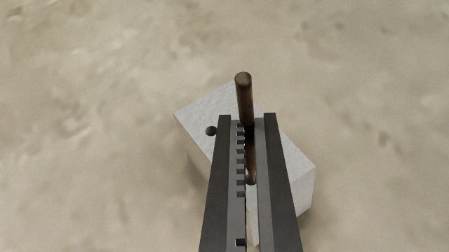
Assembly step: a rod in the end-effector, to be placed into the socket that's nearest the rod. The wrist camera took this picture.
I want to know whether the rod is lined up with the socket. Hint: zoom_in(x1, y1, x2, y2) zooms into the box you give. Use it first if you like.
zoom_in(190, 120, 290, 220)
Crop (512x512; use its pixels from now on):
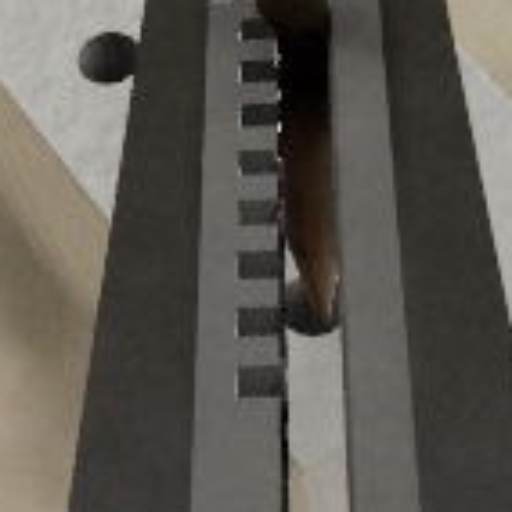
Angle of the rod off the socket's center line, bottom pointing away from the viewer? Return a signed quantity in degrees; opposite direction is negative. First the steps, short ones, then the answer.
If it were straight, the rod would be seen about 28° from end-on
It's seen about 24° from end-on
Its rear end leans 28 - 24 = 4° toward the viewer, so its bottom points away from the viewer
So: 4
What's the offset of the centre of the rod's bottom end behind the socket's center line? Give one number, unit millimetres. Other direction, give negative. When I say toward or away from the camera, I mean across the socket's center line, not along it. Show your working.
Bottom at (323,321), socket at (313,304)
Gap along the axis ≈ 0.3 mm
Pushed straight in, it lands at (323,322)
Its miss has a component of 19.0 px toward the viewer
Scale that way ≈ 11.71 px/mm
Offset = 19.0 / 11.71 = 1.6 mm
So: -1.6
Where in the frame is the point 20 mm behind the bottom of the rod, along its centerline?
(311,200)
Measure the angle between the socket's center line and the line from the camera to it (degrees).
28°
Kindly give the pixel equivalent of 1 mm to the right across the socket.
13.2
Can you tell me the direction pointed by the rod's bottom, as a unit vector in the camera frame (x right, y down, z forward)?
[0.10, 0.52, 0.85]
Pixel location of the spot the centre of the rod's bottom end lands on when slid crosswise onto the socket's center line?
(313,303)
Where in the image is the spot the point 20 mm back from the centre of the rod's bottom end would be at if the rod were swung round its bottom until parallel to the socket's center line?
(308,182)
